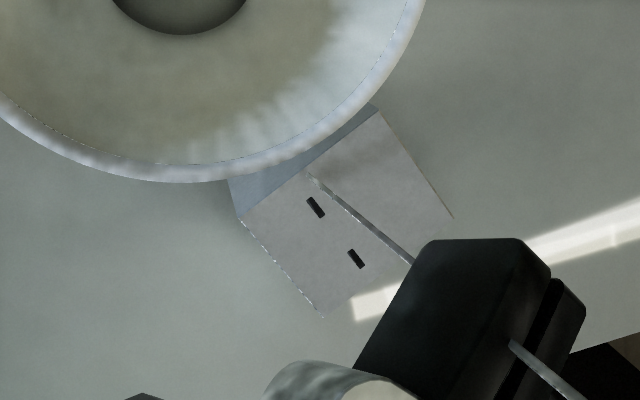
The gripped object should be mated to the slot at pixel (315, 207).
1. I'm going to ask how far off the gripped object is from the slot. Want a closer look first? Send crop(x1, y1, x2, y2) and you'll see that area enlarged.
crop(240, 70, 390, 220)
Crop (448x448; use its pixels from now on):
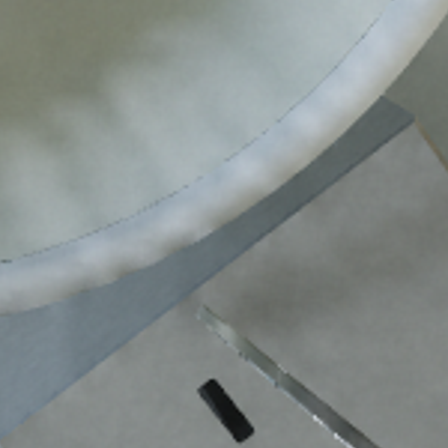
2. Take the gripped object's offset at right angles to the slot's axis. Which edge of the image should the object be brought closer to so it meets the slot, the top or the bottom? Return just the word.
bottom
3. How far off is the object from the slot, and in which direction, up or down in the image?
9.1 mm up
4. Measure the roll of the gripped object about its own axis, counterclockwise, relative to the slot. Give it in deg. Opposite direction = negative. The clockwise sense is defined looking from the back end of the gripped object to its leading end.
10
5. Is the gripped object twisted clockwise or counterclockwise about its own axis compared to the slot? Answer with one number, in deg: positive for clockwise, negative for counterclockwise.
-10
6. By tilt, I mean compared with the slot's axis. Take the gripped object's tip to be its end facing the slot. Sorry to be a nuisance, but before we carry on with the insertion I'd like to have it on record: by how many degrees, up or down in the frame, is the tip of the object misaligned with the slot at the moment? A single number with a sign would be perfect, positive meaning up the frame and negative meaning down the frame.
-3°
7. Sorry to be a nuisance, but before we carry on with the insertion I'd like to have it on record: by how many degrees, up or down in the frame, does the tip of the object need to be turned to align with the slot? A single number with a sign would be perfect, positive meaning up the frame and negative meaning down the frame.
+3°
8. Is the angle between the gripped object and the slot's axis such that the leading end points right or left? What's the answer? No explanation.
left
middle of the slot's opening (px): (226, 411)
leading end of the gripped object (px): (216, 325)
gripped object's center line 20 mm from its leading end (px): (275, 374)
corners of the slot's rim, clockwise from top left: (195, 390), (213, 376), (256, 431), (238, 445)
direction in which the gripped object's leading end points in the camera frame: [-0.27, -0.24, 0.93]
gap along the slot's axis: 1.2 mm
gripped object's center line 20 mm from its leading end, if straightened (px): (260, 387)
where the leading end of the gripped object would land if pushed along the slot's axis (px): (214, 321)
